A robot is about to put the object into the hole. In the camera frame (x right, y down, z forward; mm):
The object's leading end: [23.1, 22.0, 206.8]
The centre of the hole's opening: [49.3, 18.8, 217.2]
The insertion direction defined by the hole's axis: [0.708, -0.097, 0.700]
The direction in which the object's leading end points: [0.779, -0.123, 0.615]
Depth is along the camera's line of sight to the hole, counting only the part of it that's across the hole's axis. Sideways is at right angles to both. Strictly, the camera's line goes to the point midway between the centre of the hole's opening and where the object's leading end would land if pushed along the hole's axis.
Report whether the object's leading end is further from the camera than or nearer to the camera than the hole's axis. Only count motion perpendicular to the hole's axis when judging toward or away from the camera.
further

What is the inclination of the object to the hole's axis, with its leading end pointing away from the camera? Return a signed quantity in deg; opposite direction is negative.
-6.5

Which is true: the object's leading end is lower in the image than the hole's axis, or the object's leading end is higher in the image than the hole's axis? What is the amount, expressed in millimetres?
2.5 mm higher
